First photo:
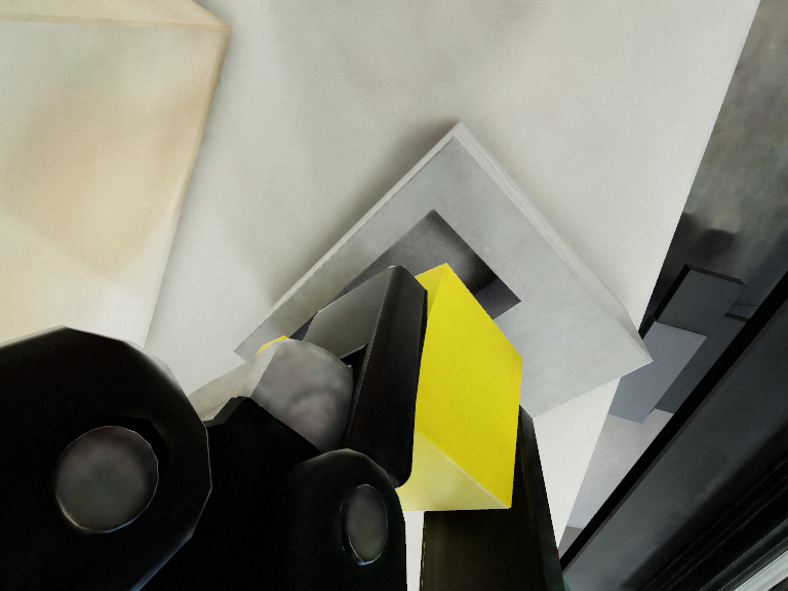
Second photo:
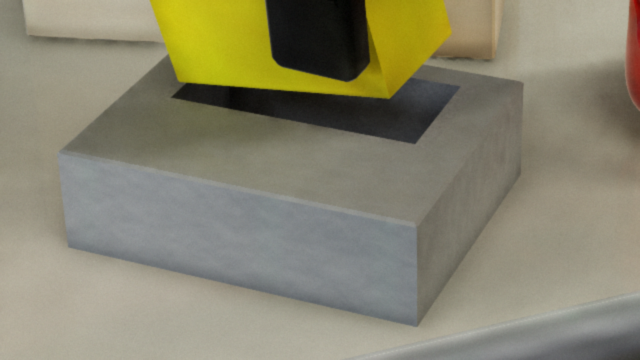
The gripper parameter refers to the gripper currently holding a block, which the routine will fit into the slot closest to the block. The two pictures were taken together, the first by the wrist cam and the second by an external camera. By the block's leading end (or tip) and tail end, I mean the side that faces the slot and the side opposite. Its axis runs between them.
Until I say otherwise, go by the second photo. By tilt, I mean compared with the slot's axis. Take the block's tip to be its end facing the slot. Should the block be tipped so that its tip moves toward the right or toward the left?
Its tip should move toward the left.
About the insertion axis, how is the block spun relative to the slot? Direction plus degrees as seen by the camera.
CW 9°
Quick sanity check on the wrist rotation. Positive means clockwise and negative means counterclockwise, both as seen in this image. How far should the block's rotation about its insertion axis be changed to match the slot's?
-9°
